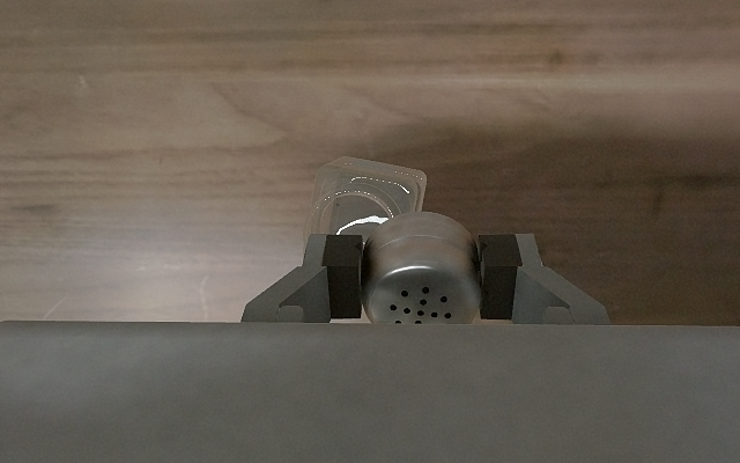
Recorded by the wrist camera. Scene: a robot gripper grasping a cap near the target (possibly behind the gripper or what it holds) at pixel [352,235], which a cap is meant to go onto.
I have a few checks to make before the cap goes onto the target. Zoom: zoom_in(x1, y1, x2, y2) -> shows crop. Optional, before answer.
zoom_in(250, 40, 630, 420)
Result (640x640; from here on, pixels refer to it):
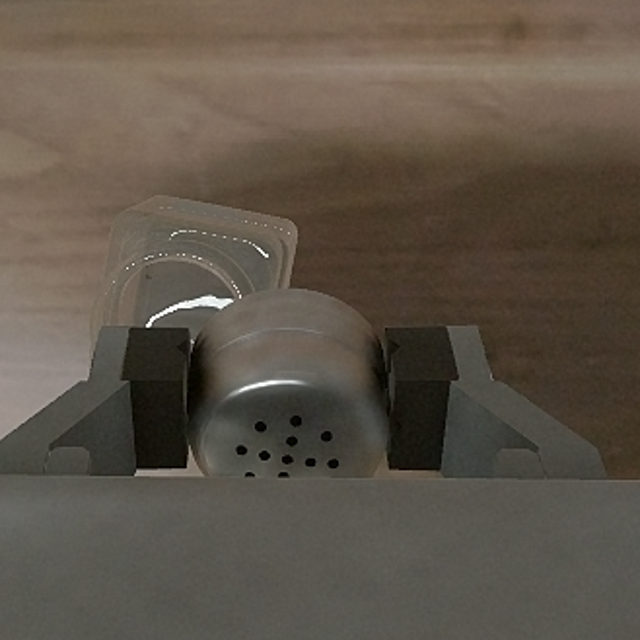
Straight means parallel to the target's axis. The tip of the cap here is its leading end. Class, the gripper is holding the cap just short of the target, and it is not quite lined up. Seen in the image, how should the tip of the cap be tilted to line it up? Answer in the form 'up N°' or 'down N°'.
down 26.6°
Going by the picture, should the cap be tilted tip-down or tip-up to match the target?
tip-down
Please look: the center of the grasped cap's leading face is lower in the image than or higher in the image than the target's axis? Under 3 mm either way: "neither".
Lower
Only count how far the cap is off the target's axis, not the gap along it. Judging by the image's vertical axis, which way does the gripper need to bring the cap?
Up
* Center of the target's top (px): [172, 329]
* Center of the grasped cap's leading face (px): [286, 371]
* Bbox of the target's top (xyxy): [89, 244, 256, 412]
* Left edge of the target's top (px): [88, 328]
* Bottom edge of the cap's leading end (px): [285, 446]
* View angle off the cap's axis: 36.2°
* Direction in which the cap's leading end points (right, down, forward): [0.06, -0.55, 0.83]
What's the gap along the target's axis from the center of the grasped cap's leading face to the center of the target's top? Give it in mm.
Hard to tell when looking along the axis: roughly 0 to 19 mm. A side view would settle it.
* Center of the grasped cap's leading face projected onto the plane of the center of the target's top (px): [287, 359]
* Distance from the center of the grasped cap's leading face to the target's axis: 21.3 mm
